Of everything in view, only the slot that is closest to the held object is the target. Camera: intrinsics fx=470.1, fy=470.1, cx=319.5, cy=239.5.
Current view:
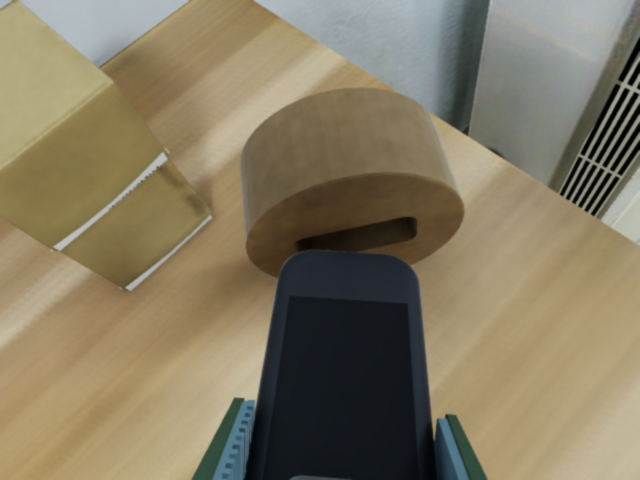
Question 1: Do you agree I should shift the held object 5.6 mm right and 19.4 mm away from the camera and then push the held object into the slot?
Not yet. Swing the held object's back end 10° right and 17° away from the camera, pivoting on its leading end. Twist it 11° counterclockwise, as seen from its back end. Then make that move, and slide it straight in.
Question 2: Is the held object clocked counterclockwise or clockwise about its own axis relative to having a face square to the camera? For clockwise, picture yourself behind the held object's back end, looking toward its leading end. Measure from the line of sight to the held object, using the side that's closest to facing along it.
Clockwise
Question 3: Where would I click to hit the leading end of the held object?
(348, 263)
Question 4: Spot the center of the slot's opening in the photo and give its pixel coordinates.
(355, 240)
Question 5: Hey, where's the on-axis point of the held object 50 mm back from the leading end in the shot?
(344, 359)
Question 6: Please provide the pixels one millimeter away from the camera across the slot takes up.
0.9
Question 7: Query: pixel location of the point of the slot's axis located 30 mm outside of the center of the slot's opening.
(366, 292)
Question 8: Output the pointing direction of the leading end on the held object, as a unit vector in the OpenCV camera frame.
[0.07, -0.72, 0.69]
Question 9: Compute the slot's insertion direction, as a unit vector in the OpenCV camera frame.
[-0.14, -0.87, 0.47]
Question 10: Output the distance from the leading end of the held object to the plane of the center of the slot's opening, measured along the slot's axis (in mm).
21.3 mm
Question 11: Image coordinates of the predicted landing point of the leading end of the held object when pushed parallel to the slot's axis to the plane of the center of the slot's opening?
(341, 224)
